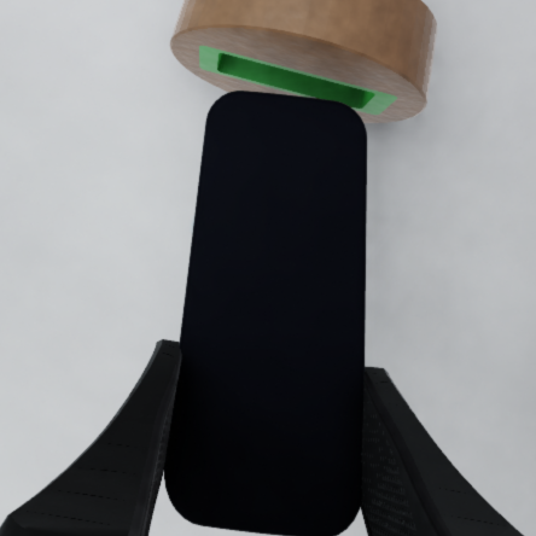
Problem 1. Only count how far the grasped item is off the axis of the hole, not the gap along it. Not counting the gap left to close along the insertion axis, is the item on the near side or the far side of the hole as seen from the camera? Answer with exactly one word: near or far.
near

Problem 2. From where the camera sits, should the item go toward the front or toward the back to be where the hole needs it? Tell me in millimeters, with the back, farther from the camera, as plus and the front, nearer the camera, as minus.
+14 mm

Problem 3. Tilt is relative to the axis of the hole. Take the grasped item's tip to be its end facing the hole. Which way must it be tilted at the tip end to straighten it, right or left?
right

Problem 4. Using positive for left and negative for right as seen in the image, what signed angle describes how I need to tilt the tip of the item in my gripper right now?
-9°
